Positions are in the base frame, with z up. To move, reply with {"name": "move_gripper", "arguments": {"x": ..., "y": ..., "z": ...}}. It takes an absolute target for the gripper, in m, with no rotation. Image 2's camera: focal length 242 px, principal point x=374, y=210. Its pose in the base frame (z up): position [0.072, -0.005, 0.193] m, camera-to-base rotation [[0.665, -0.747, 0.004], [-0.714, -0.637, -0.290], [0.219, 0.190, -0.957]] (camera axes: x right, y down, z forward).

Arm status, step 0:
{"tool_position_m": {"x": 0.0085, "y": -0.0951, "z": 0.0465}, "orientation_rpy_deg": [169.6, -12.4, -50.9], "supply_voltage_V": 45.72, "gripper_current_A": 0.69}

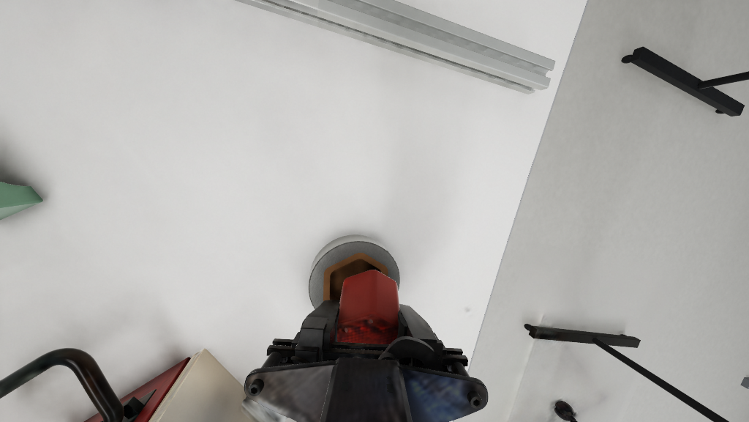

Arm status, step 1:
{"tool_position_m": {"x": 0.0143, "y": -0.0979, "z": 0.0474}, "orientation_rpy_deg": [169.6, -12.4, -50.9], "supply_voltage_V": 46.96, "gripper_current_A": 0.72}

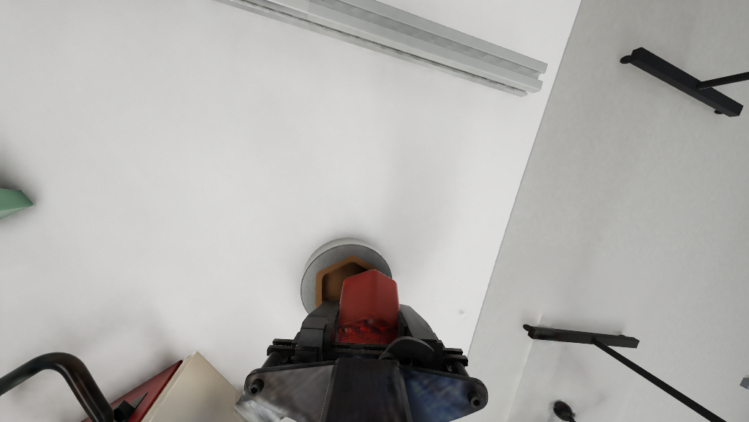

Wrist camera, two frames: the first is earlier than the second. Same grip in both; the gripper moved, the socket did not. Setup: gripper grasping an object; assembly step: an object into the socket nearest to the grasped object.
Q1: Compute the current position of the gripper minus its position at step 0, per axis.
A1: {"x": 0.0058, "y": -0.0028, "z": 0.0009}

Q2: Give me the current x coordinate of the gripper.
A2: 0.0143 m
